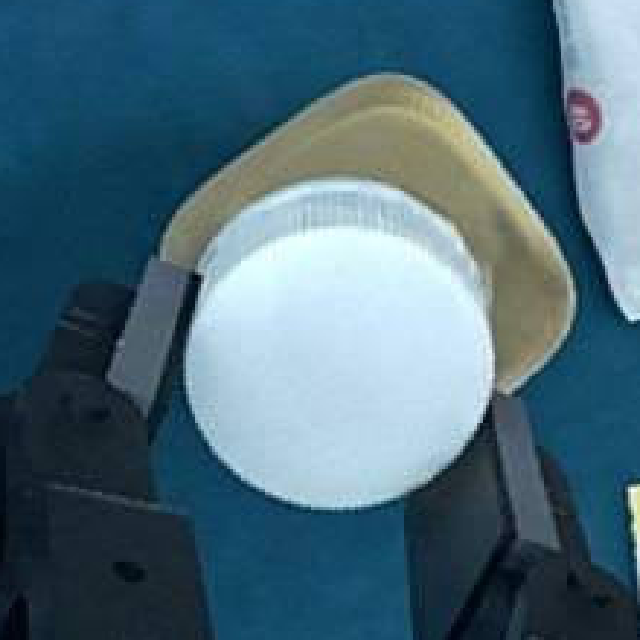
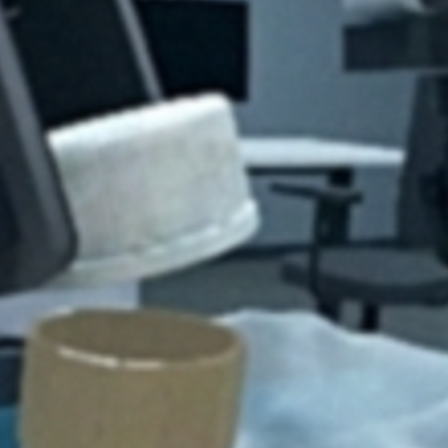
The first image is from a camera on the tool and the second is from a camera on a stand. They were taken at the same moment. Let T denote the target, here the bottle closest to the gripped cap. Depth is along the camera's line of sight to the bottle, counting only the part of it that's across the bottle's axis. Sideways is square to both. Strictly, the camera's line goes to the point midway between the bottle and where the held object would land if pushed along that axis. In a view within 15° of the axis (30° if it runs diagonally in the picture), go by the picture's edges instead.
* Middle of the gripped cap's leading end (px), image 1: (336,318)
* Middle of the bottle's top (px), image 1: (376,300)
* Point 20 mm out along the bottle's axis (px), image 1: (380,314)
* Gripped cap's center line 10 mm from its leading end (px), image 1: (338,348)
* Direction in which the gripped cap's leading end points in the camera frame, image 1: [-0.06, -0.28, 0.96]
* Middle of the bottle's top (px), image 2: (136,333)
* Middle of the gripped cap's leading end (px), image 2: (132,251)
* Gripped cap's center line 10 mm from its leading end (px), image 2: (118,183)
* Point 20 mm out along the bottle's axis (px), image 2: (147,191)
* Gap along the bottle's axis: 10.7 mm
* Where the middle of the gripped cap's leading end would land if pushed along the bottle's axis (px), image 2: (126,323)
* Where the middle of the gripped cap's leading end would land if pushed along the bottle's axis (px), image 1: (337,310)
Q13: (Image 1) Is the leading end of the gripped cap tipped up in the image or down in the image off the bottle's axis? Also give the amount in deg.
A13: 15.6 degrees up
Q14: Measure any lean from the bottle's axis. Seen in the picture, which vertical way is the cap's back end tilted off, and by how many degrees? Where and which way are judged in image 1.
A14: Down, 15.6°
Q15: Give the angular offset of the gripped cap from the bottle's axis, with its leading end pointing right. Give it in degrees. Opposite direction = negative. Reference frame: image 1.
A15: -1.1
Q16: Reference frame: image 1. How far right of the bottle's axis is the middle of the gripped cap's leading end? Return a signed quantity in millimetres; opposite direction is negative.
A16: -5.4
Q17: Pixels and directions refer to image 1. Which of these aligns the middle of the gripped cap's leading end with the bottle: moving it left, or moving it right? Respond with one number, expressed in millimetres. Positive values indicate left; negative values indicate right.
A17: -5.4
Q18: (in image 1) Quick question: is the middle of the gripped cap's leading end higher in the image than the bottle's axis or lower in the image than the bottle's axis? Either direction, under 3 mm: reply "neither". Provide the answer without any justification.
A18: neither
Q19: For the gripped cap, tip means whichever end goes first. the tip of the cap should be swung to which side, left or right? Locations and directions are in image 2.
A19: left
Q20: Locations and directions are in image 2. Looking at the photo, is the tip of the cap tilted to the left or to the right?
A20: To the right.
